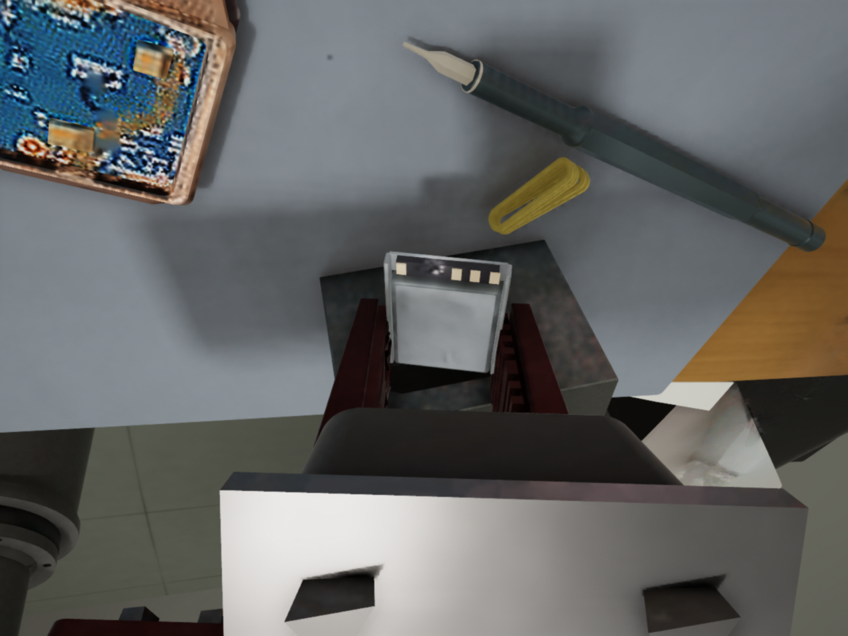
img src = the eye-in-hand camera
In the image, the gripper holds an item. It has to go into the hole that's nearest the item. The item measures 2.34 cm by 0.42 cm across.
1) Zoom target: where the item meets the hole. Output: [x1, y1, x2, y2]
[300, 190, 550, 440]
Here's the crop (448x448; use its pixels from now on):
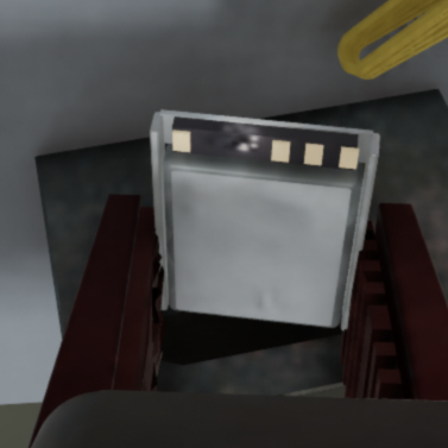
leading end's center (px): [254, 313]
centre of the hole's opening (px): [256, 324]
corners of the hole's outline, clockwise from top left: [148, 319], [348, 281], [366, 329], [159, 369]
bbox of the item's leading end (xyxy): [158, 290, 349, 336]
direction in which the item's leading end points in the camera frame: [-0.01, 0.65, 0.76]
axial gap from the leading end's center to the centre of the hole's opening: 7.5 mm
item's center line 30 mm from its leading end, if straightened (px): [255, 139]
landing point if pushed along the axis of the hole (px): [254, 347]
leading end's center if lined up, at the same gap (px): [256, 289]
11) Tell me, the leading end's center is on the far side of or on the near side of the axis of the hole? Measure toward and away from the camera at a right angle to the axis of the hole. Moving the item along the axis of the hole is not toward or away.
near side
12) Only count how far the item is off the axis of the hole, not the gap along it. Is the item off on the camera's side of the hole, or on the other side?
the camera's side
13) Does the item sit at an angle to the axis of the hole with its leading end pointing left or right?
left
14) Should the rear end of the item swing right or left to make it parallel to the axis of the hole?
left
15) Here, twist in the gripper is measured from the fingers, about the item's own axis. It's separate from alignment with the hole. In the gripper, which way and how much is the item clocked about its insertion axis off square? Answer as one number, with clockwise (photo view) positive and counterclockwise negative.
6°
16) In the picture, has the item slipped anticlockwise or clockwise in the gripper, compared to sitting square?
clockwise
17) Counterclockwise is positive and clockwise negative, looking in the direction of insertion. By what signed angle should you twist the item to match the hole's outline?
+20°
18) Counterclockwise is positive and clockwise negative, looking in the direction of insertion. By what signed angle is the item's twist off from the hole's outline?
-20°
